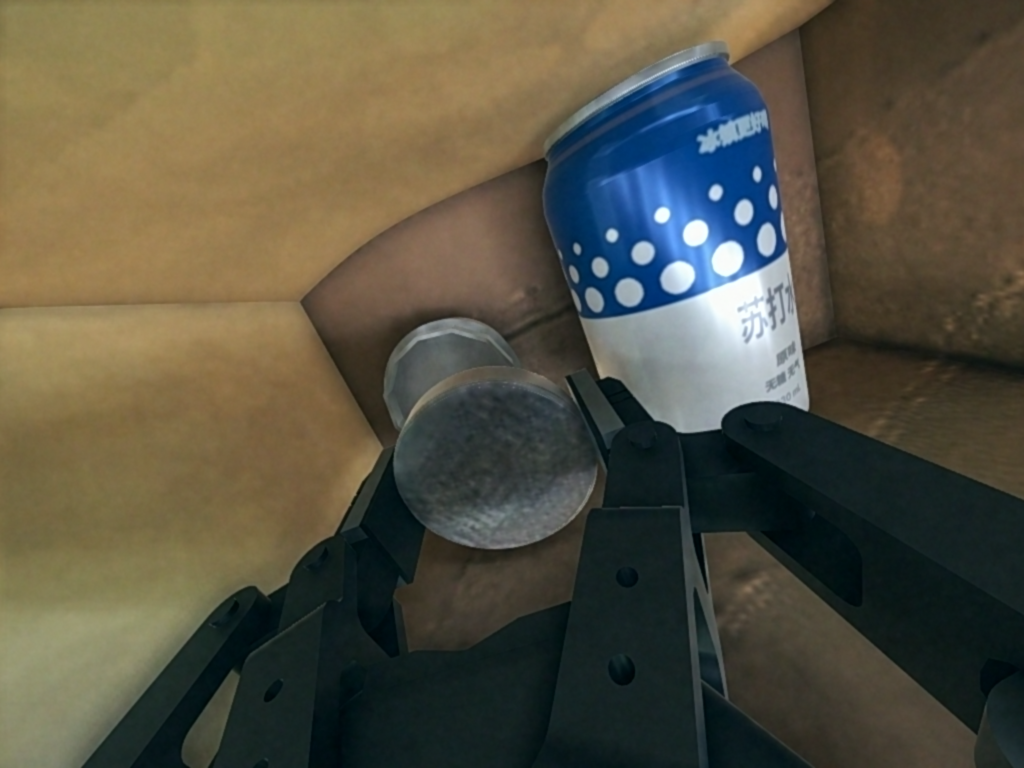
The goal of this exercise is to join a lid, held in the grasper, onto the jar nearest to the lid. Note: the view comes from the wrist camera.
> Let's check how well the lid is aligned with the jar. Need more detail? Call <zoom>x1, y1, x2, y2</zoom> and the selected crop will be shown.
<zoom>310, 220, 680, 590</zoom>
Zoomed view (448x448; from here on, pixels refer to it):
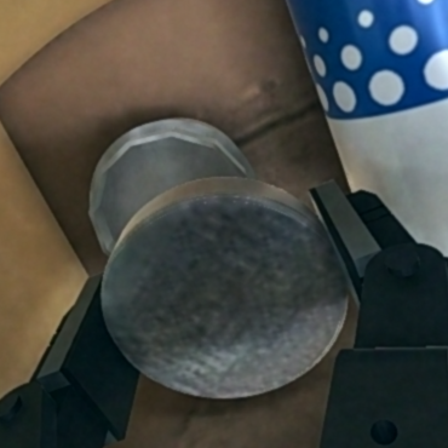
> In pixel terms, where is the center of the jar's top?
(173, 214)
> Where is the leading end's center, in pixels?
(226, 280)
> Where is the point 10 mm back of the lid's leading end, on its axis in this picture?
(226, 304)
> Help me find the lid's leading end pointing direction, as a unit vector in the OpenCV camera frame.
[-0.04, -0.39, 0.92]
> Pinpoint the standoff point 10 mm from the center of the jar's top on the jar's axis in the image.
(169, 226)
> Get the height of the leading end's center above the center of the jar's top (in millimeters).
27 mm
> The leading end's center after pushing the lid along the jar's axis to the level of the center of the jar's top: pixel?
(225, 238)
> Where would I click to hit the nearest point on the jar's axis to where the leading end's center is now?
(161, 252)
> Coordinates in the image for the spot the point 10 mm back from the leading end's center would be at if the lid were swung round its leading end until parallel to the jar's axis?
(226, 301)
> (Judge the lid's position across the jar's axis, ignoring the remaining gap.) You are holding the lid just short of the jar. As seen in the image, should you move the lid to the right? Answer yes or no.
No
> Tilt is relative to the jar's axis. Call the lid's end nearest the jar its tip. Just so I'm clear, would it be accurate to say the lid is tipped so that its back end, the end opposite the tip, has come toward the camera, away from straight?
No
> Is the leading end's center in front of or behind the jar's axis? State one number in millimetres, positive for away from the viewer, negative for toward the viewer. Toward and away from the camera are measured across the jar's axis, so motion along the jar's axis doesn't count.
6
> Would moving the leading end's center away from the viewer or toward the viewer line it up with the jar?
Toward
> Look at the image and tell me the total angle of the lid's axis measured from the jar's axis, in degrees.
4.9°
